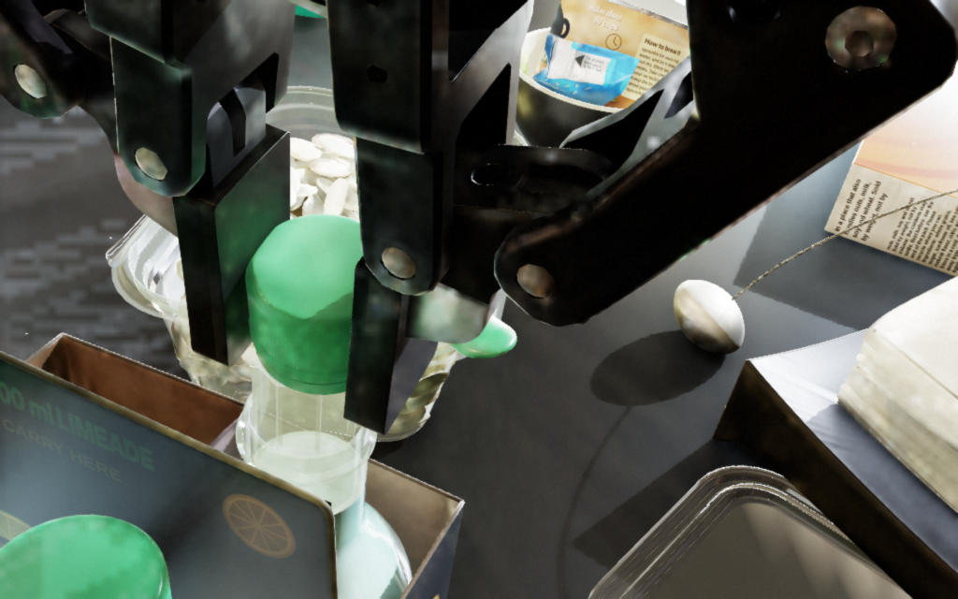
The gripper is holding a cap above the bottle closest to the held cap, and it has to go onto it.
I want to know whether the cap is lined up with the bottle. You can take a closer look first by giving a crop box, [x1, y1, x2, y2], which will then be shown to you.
[220, 190, 480, 450]
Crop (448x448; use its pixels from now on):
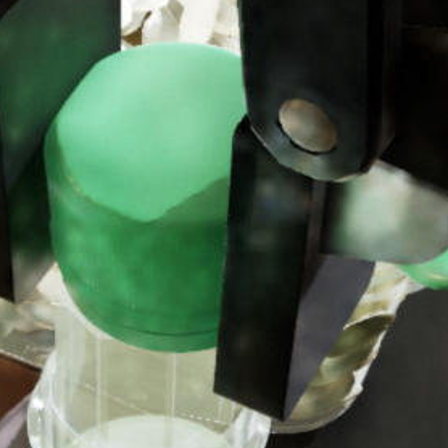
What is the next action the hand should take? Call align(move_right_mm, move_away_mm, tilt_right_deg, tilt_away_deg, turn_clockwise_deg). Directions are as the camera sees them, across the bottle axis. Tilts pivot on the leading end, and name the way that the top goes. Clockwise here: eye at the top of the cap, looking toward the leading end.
align(-2.7, -0.2, 2, 14, 0)
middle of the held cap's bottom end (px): (180, 253)
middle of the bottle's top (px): (153, 281)
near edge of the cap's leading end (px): (179, 354)
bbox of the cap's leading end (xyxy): [59, 160, 298, 353]
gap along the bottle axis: 3.8 mm
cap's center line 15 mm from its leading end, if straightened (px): (185, 136)
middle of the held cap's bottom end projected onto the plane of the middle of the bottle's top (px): (179, 280)
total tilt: 14°
